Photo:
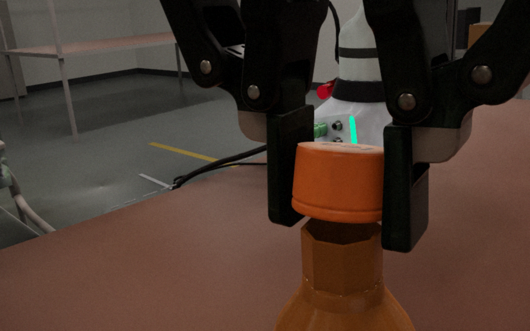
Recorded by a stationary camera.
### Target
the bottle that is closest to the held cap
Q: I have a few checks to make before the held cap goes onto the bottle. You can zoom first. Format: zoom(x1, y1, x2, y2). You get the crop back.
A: zoom(290, 120, 430, 260)
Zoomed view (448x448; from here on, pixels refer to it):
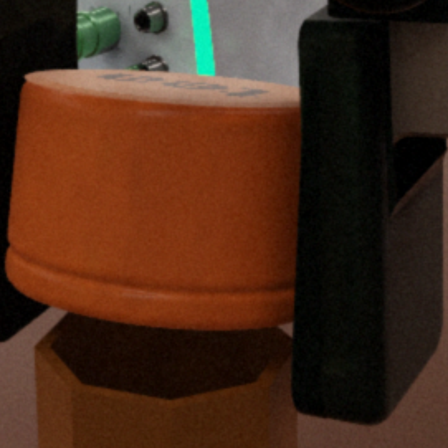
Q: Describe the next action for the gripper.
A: Swing the held cap's top 6 degrees left and 11 degrees toward the camera, pivoting on its lower end. Shift the held cap 2.6 mm toward the camera. Then slide it straight on.
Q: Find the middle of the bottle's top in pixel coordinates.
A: [164, 344]
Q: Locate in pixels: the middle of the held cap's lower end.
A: [159, 292]
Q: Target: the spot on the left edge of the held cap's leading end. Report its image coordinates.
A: [4, 278]
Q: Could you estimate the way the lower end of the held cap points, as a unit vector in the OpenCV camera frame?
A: [-0.06, 0.99, 0.15]
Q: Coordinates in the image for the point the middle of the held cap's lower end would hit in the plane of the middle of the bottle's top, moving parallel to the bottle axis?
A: [160, 333]
